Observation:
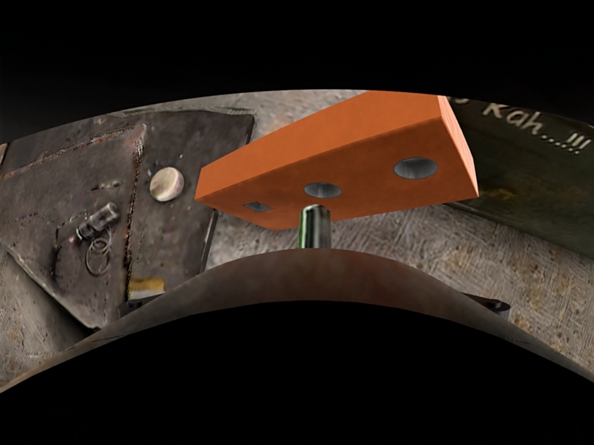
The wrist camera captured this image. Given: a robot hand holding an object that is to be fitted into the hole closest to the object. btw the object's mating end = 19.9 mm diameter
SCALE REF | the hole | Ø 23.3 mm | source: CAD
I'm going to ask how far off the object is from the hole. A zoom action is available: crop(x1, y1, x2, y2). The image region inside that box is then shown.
crop(280, 160, 390, 270)
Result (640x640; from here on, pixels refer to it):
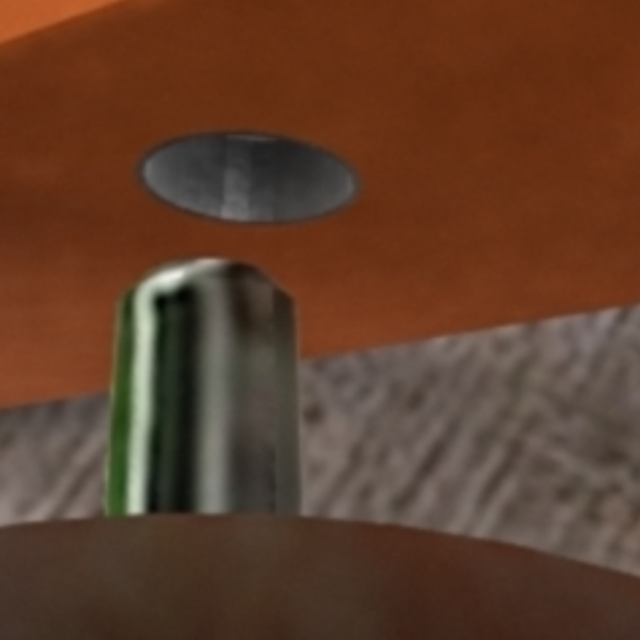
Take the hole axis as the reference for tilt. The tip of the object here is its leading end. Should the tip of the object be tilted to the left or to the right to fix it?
The tip should be tilted to the right.
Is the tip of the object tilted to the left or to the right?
The tip is tilted to the left.
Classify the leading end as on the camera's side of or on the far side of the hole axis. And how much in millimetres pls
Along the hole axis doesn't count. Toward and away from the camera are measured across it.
Camera's side, 2 mm
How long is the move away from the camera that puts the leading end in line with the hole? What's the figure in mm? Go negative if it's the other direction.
2
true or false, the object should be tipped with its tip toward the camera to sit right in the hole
false
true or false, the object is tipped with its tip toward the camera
true
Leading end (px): (207, 279)
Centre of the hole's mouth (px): (248, 180)
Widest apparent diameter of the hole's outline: 209 px
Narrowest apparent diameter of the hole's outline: 85 px
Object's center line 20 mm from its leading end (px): (205, 459)
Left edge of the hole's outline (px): (144, 172)
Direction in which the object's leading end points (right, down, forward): [0.03, -0.96, 0.27]
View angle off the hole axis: 66°
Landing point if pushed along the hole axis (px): (215, 172)
